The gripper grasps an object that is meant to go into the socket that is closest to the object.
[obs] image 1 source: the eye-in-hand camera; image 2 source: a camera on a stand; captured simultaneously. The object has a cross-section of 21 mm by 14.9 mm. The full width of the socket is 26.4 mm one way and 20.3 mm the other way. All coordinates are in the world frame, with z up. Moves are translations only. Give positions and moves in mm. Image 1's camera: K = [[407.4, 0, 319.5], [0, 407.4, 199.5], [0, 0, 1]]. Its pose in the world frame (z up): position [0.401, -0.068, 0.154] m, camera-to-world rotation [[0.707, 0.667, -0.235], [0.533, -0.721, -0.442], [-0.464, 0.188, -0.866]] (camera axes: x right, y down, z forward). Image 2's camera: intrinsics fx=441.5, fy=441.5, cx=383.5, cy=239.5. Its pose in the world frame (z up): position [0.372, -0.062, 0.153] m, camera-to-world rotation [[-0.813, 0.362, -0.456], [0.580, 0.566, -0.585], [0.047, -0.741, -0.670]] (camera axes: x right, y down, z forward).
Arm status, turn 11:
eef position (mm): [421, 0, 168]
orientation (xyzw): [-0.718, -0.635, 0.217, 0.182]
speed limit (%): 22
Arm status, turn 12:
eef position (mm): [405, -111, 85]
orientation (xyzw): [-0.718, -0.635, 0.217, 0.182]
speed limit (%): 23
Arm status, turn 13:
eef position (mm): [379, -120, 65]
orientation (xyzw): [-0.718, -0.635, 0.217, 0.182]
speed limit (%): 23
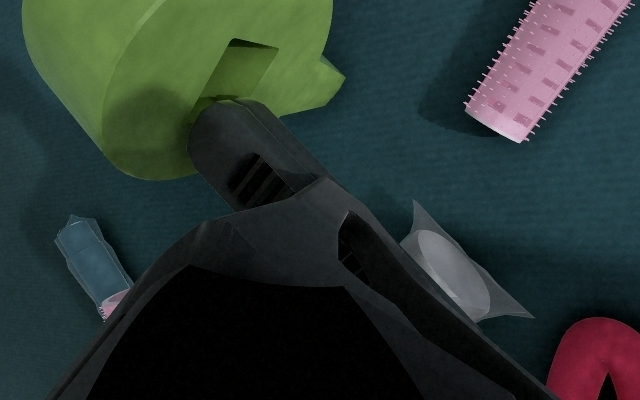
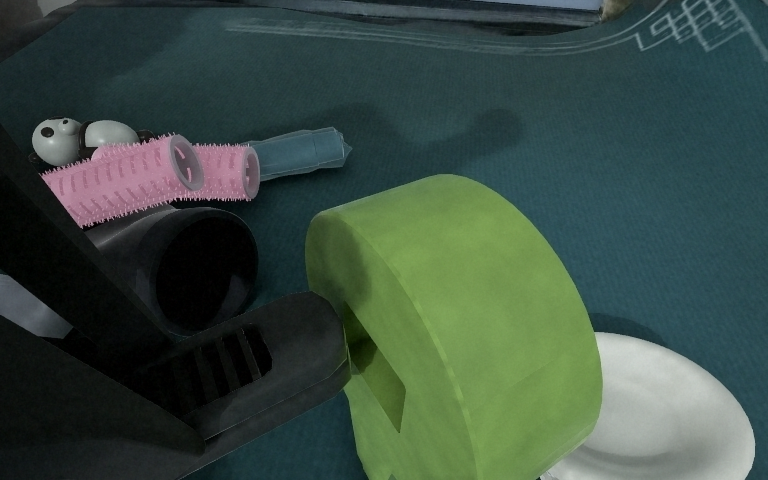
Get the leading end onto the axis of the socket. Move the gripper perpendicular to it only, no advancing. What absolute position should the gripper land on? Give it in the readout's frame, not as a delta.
[380, -112, 60]
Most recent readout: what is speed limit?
23%
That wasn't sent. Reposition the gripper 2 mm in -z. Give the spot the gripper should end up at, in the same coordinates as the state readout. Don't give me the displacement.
[379, -120, 63]
